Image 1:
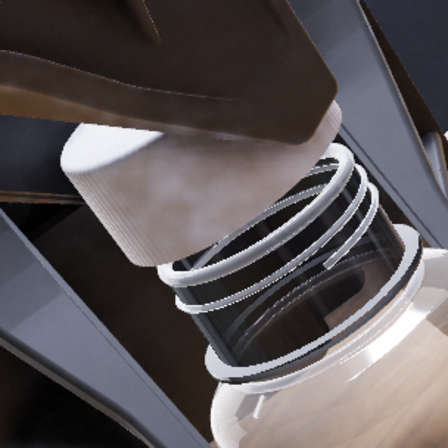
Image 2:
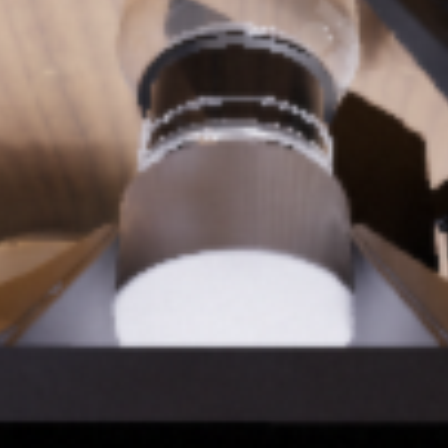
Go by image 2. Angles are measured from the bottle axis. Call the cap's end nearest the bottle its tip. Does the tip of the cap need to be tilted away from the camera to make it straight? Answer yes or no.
no
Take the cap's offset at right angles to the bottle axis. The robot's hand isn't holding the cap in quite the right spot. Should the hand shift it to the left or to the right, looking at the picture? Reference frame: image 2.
It should shift it to the left.
